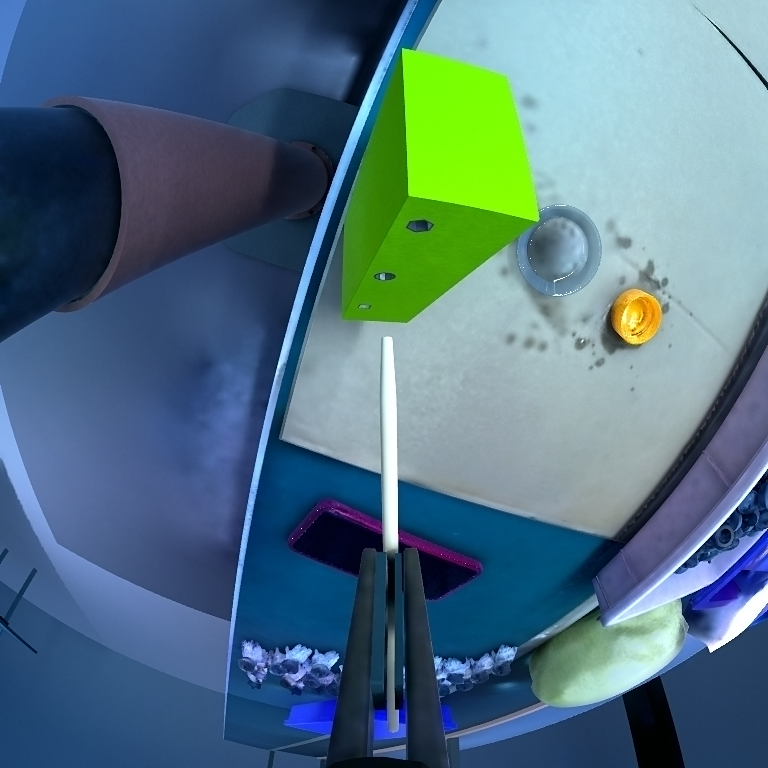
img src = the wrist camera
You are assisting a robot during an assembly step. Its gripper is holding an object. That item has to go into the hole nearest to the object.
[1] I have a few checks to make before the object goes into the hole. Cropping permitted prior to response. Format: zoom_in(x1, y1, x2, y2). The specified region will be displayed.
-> zoom_in(280, 200, 500, 420)
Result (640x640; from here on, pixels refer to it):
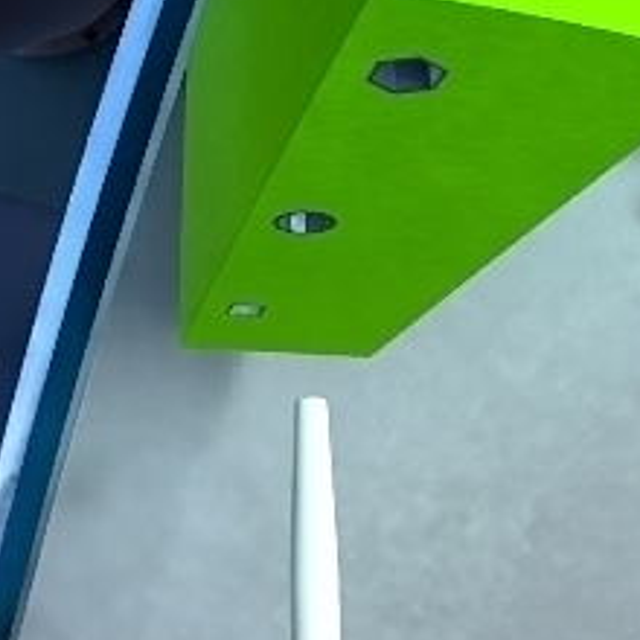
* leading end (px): x=310, y=396
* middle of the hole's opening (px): x=304, y=222
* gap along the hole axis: 17.6 mm
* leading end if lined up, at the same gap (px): x=305, y=389
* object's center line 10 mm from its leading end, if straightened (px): x=310, y=494
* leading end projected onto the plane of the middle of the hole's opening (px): x=309, y=233

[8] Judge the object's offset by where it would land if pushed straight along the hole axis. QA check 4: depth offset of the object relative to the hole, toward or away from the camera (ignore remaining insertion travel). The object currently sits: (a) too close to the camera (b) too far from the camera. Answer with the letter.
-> b

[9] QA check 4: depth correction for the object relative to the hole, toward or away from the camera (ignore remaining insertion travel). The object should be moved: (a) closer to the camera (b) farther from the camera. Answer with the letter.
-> a

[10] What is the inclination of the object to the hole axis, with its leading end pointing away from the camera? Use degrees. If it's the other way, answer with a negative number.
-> -3

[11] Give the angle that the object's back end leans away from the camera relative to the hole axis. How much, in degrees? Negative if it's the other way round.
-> 3

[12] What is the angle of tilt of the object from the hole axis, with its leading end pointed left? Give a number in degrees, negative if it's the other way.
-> 1
